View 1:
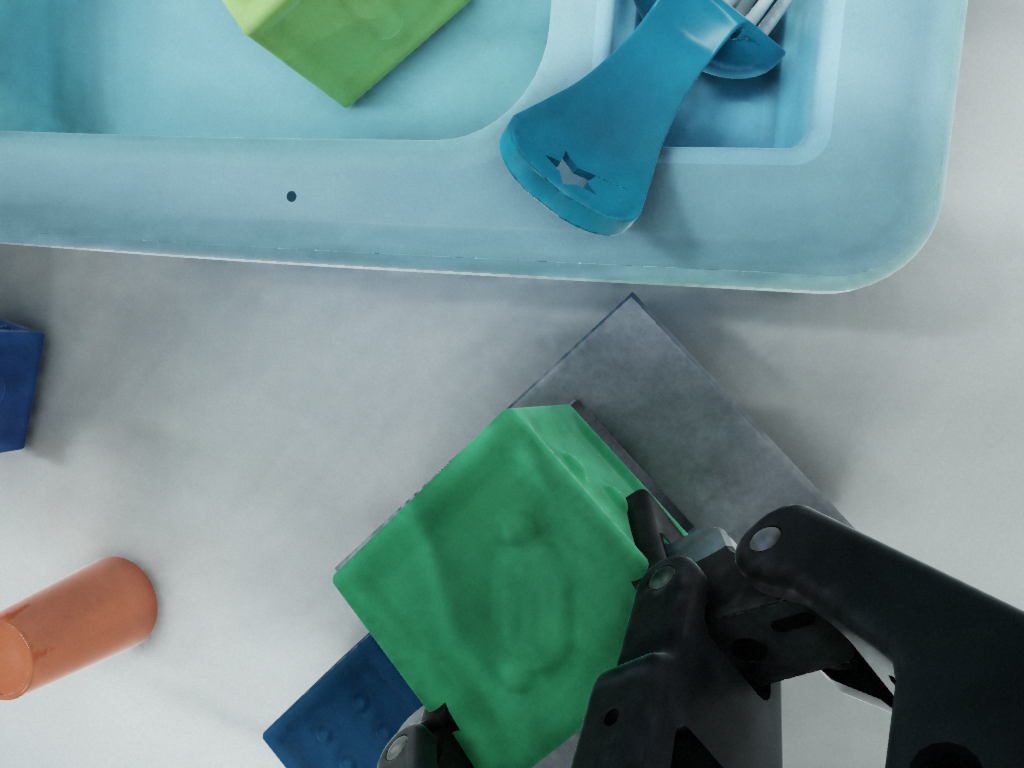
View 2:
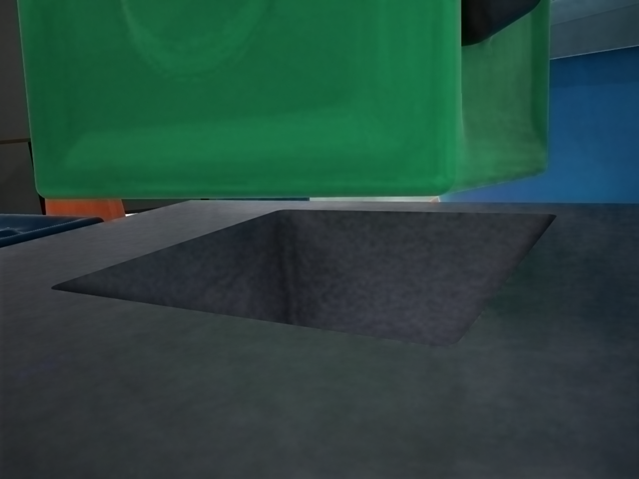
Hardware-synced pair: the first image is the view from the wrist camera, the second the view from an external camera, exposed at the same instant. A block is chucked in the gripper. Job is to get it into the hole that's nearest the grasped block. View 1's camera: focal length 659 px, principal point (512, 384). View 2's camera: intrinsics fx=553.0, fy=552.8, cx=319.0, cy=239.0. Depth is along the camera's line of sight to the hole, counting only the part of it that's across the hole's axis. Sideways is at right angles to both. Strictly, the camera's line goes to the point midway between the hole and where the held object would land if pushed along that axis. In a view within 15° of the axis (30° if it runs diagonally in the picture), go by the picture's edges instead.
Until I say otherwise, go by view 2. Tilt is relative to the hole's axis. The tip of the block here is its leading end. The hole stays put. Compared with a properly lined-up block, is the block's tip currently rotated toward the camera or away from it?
The tip is rotated 6° toward the camera.
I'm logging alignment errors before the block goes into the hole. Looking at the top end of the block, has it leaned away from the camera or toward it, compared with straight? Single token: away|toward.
away
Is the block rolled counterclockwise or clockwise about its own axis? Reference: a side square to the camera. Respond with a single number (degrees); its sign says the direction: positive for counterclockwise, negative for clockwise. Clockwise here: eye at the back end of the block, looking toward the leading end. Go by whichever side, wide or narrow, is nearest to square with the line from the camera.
-30
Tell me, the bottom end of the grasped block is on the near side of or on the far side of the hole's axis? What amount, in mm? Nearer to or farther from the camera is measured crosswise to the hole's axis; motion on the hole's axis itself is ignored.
0.6 mm to the far side
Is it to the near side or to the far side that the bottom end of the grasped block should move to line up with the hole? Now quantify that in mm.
0.6 mm to the near side
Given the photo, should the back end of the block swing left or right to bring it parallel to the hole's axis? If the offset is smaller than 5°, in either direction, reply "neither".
neither
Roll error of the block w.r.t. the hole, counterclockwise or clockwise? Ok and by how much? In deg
1° counterclockwise
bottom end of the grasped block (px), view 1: (562, 543)
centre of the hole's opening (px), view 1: (569, 533)
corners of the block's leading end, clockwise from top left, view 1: (432, 529), (568, 401), (711, 558), (557, 685)
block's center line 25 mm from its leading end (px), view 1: (538, 567)
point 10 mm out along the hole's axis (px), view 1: (564, 544)
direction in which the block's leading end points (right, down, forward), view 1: [0.30, 0.01, 0.95]
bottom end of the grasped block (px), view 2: (320, 186)
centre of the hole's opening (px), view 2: (327, 247)
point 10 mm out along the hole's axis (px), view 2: (322, 180)
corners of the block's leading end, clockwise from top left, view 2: (31, 200), (272, 182), (549, 175), (449, 198)
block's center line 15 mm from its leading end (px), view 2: (316, 80)
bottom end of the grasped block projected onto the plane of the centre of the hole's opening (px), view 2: (325, 246)
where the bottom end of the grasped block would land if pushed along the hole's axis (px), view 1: (567, 533)
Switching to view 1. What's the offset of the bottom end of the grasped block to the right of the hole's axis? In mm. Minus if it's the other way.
-0.5
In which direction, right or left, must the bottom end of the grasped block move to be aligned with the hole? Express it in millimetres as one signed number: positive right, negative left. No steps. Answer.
+0.5
